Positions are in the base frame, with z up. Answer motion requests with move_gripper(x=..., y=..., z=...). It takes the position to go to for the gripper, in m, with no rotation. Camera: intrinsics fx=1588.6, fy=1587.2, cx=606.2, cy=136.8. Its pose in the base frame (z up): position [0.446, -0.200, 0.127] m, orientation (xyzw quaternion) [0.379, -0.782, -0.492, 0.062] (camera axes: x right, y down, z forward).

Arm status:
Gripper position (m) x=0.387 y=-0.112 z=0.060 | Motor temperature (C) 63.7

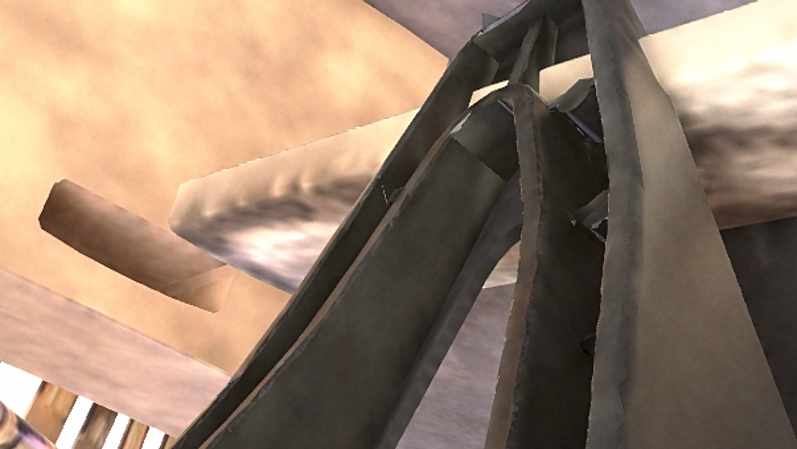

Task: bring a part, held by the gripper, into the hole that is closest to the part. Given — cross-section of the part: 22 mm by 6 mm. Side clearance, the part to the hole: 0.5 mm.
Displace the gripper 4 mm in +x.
move_gripper(x=0.391, y=-0.112, z=0.060)

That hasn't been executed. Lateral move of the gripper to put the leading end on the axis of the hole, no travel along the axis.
move_gripper(x=0.390, y=-0.112, z=0.056)
